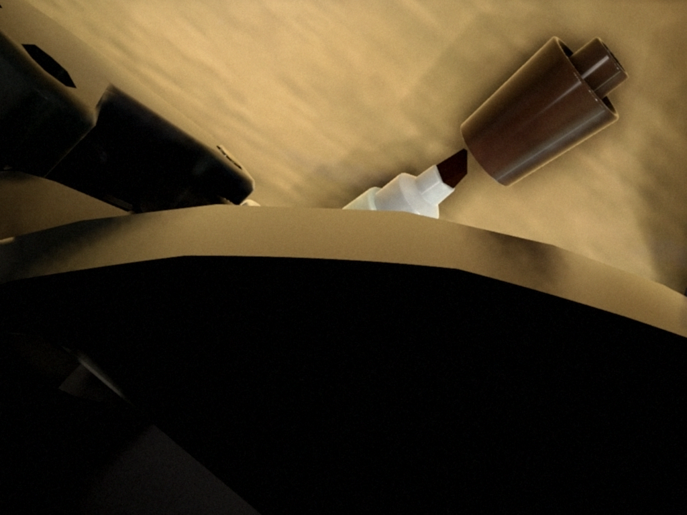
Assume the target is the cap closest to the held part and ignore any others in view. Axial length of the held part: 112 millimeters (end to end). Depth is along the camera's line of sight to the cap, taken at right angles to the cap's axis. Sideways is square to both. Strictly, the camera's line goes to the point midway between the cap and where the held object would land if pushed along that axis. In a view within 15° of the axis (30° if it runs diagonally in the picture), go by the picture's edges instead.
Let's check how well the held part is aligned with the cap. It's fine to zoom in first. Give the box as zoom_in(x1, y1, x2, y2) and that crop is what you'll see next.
zoom_in(350, 40, 530, 220)
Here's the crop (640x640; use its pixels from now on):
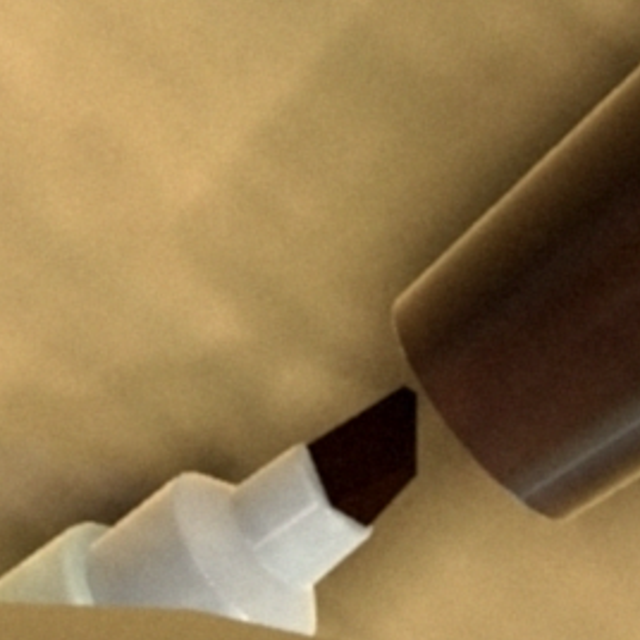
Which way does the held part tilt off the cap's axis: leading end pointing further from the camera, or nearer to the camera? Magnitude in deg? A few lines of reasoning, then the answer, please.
Leading end at [421, 412]
10 mm back along its center line: [287, 517]
If it were straight, that would be at [287, 517]
The difference has a component of 0.2 px further from the camera
At about 5.86 px/mm, that's 0.2 / 5.86 = 0.0 mm
Its back end leans asin(0.0 / 10) = 0° that way
Answer: 0°
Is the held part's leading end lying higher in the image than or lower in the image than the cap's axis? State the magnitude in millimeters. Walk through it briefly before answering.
Leading end at [421, 412], cap at [482, 410]
Gap along the axis ≈ 2.8 mm
Pushed straight in, it lands at [461, 380]
Its miss has a component of 36.1 px toward the top of the picture
Scale that way ≈ 18.09 px/mm
Offset = 36.1 / 18.09 = 2.0 mm
Answer: 2.0 mm higher
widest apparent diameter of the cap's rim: 253 px
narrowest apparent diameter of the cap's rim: 66 px
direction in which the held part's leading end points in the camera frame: [0.69, -0.54, -0.49]
